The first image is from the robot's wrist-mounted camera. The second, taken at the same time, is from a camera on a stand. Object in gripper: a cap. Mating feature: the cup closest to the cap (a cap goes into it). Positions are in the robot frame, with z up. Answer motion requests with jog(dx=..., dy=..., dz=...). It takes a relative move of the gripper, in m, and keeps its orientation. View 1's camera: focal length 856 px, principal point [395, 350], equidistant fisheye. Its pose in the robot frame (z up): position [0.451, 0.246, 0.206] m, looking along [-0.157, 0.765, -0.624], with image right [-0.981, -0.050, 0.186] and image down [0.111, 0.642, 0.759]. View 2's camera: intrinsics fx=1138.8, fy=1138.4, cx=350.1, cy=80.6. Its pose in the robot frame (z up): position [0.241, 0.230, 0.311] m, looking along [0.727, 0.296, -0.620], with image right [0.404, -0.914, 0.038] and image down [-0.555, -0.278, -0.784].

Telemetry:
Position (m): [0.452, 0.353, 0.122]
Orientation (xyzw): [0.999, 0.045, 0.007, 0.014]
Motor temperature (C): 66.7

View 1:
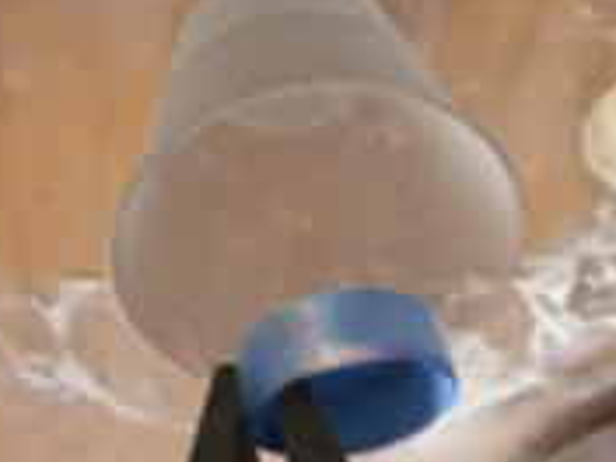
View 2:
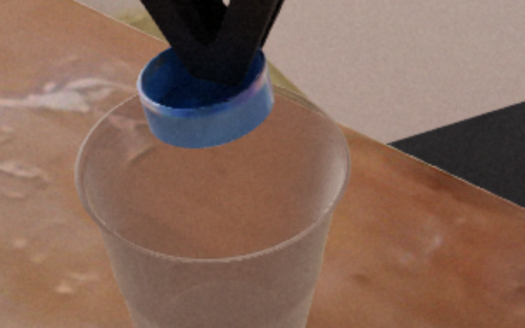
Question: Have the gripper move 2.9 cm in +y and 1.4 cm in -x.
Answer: jog(dx=-0.014, dy=0.029, dz=0.000)
